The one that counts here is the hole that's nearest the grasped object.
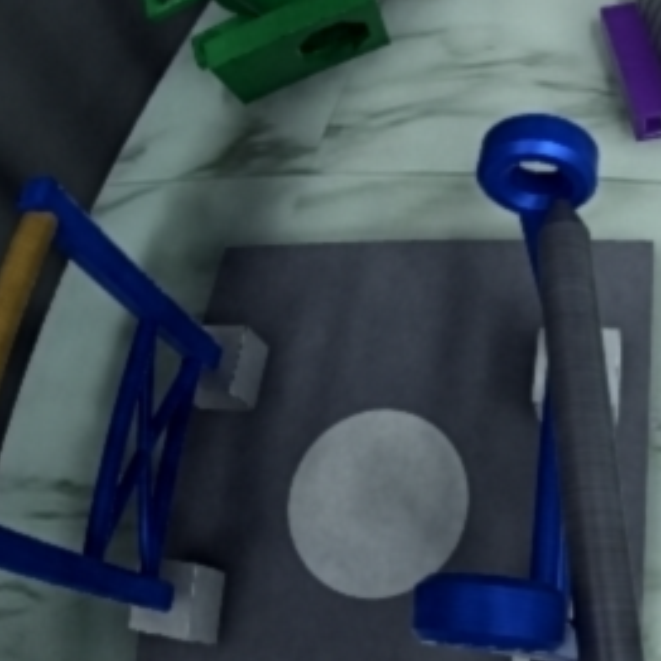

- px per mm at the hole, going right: 4.4
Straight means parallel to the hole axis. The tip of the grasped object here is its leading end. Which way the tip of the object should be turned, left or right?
It should be turned to the right.
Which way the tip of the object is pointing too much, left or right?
It points too much to the left.
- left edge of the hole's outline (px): (499, 183)
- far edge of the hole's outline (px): (533, 207)
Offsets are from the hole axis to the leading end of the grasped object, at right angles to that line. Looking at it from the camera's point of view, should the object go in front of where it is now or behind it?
front
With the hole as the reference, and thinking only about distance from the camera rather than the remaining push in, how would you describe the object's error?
Further from the camera than the target
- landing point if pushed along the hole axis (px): (561, 194)
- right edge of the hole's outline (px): (571, 191)
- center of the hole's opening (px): (535, 186)
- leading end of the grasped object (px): (560, 202)
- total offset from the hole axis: 6 mm
